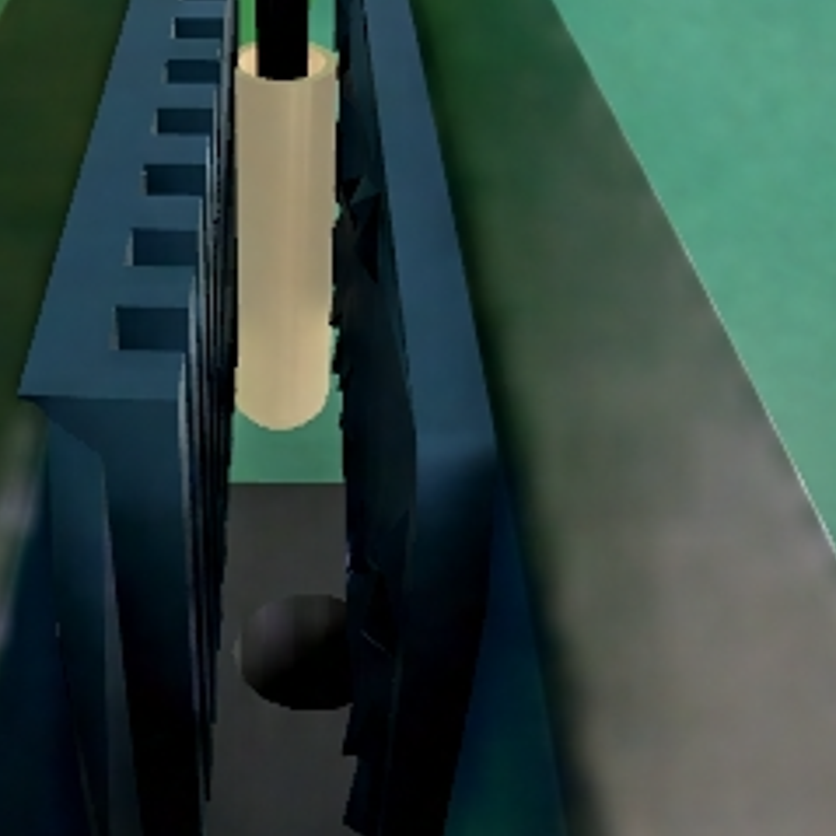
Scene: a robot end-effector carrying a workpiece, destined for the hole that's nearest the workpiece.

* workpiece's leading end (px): (280, 409)
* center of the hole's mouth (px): (313, 650)
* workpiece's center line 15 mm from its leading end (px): (281, 195)
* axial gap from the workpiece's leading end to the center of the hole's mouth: 26 mm
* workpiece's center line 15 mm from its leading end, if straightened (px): (283, 194)
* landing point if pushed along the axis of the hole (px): (275, 682)

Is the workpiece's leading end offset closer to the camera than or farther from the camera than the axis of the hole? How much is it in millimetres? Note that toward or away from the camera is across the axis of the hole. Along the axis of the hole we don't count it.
3 mm closer

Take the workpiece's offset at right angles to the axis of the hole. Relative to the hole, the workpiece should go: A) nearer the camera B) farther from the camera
B

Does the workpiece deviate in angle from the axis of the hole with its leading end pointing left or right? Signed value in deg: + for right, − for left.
0

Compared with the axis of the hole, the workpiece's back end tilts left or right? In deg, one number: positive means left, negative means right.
0

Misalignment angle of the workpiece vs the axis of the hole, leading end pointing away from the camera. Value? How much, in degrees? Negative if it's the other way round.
0

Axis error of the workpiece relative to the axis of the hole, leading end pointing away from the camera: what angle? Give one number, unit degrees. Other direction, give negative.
0
